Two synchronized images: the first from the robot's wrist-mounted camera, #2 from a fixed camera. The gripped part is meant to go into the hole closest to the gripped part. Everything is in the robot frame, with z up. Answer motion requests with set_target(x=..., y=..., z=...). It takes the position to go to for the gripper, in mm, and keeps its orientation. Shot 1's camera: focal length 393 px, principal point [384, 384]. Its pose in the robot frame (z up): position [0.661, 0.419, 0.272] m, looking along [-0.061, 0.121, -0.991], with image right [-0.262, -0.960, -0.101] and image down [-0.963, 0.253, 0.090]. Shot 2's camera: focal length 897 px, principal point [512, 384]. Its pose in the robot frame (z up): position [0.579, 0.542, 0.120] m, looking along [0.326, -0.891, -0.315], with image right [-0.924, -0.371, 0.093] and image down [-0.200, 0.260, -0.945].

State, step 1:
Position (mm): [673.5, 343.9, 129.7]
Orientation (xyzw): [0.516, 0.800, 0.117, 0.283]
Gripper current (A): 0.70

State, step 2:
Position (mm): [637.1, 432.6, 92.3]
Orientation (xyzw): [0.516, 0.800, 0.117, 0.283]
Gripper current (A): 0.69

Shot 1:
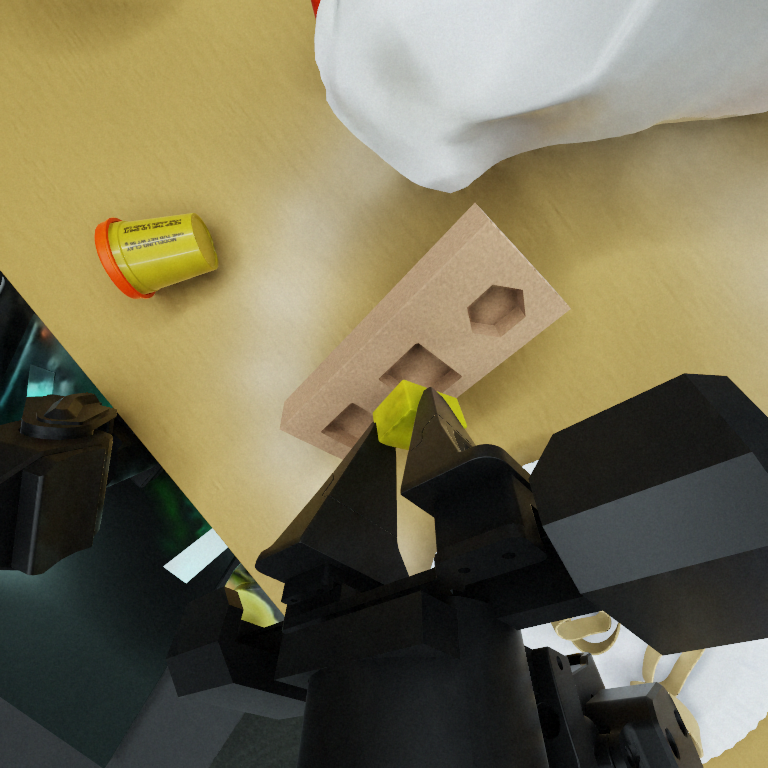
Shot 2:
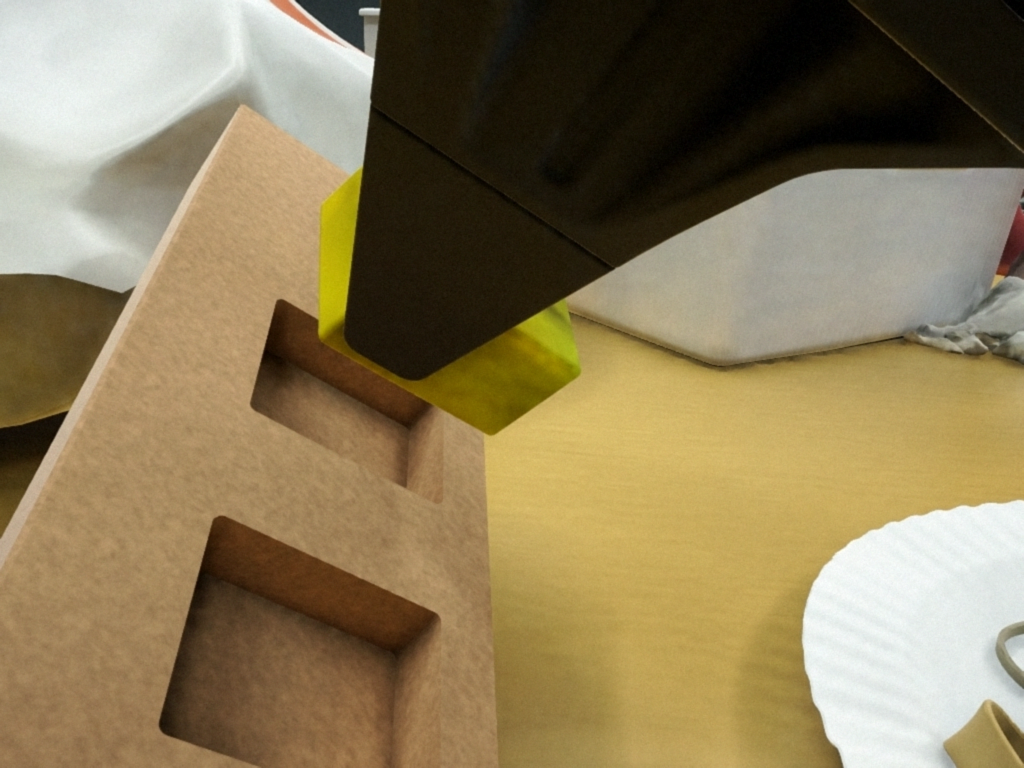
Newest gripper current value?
0.69 A

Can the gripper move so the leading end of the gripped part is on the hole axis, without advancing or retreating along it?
set_target(x=636.5, y=426.9, z=91.9)

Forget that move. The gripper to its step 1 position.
set_target(x=673.5, y=343.9, z=129.7)

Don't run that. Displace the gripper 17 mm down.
set_target(x=637.1, y=432.6, z=75.3)
